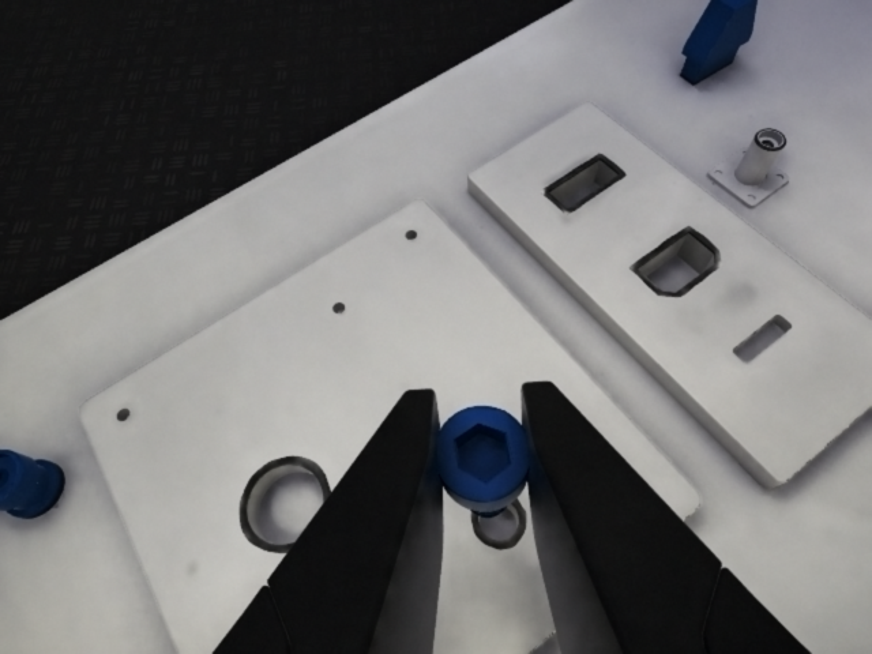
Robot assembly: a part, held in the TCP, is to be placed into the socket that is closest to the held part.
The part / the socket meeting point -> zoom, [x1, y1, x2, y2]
[430, 440, 570, 580]
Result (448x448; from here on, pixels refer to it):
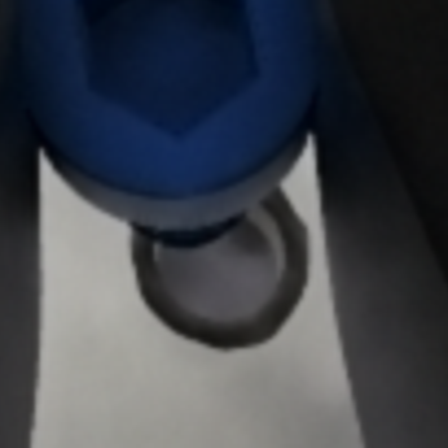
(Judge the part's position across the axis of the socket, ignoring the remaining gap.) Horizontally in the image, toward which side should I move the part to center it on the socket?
The right.
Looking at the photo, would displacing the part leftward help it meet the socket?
No
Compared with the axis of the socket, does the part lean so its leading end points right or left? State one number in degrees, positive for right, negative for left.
1.3
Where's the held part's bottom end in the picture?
(180, 169)
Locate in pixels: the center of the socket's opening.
(219, 251)
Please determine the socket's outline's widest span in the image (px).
136 px
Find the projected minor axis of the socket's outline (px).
129 px
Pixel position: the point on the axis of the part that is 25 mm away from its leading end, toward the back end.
(167, 52)
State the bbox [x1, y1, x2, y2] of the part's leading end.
[103, 93, 257, 248]
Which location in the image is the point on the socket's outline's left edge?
(153, 252)
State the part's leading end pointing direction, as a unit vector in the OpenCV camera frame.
[0.10, 0.46, 0.88]
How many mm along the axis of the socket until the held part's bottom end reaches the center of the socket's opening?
Can't tell exactly from nearly end-on: roughly 26 to 41 mm. A side view would help.
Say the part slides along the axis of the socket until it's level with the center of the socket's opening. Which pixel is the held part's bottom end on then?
(179, 254)
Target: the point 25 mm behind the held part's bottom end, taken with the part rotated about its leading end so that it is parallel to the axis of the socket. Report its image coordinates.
(181, 56)
